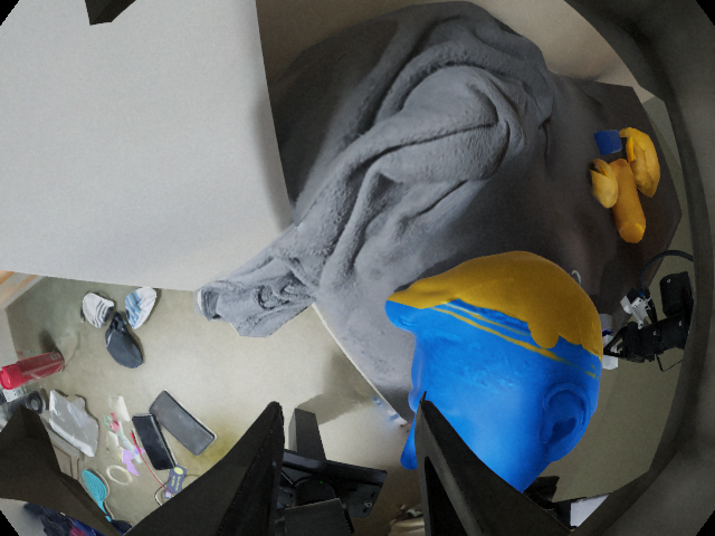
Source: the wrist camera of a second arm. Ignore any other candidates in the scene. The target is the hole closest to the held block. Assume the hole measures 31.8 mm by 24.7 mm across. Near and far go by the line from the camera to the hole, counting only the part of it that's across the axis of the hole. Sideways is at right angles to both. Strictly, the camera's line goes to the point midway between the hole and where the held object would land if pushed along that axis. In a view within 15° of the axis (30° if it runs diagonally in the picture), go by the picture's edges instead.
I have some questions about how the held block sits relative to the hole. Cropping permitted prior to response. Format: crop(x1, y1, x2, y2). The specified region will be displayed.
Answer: crop(550, 300, 670, 420)
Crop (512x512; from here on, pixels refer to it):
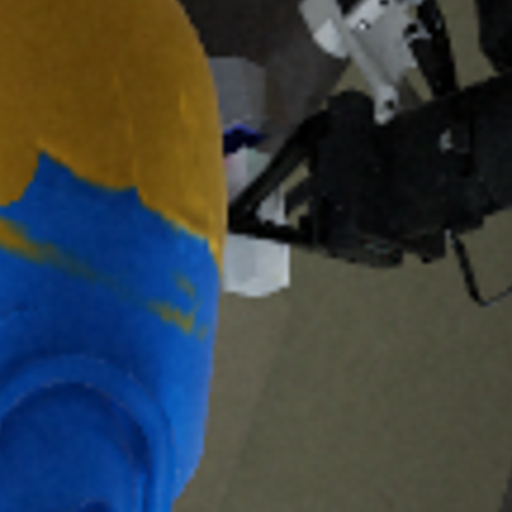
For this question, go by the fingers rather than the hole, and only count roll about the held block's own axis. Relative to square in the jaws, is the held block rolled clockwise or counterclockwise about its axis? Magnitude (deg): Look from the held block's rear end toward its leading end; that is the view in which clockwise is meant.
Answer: Hard to tell from this view: probably between 18.0° clockwise and 21.0° counterclockwise. A closer look or another angle would help.
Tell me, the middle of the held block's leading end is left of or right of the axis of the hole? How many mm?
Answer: Hard to tell from this view: somewhere between 2 mm right and 13 mm right. I'd look again from closer, or from another side.
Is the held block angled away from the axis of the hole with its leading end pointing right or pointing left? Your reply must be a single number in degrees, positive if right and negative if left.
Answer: 8.0
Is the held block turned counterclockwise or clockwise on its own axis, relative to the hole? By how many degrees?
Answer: Can't tell exactly from this view: somewhere between 8.0° clockwise and 32.0° counterclockwise. I'd look again from closer, or from another side.
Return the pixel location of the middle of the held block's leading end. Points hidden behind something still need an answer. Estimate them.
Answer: (246, 161)
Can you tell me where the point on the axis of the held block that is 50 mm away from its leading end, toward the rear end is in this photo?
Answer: (251, 255)
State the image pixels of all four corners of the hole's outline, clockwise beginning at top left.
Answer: (200, 147), (237, 127), (263, 137), (227, 156)
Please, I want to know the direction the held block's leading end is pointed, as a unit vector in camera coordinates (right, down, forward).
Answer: [0.28, -0.82, 0.50]
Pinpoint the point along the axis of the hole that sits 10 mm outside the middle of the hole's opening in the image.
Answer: (236, 160)
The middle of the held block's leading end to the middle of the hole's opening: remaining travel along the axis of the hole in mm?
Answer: Unclear at this size: roughly 0 to 43 mm. A closer look would settle it.
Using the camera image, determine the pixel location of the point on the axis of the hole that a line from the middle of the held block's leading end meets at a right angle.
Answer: (237, 164)
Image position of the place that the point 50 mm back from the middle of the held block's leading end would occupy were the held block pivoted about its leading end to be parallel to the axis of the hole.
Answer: (264, 253)
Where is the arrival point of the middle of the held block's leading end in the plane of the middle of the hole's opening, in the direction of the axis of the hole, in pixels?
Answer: (241, 139)
